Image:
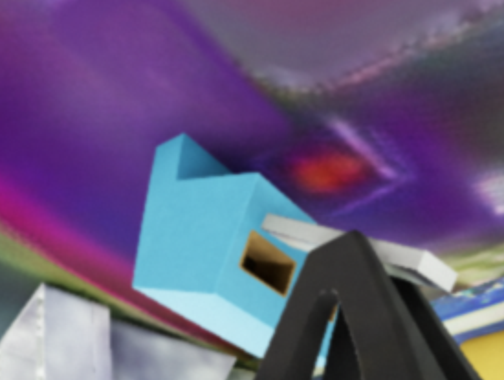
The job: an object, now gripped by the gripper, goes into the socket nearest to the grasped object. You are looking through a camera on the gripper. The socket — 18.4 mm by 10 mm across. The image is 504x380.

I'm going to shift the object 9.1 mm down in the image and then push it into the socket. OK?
Not yet. Swing the object's rear end 10° up in the image and 10° away from the camera, pivoting on its leading end. Turn it 4° clockwise, as seen from its rear end. Then make that move, and push it straight in.
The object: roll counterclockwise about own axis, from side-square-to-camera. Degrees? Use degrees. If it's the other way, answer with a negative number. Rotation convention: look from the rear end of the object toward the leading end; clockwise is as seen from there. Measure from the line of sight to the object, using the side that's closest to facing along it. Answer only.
-13
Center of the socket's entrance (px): (269, 264)
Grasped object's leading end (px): (281, 230)
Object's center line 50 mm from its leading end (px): (421, 268)
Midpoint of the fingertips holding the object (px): (354, 253)
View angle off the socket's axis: 46°
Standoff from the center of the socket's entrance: 3.5 mm
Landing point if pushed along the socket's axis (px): (271, 230)
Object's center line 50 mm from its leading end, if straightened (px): (447, 227)
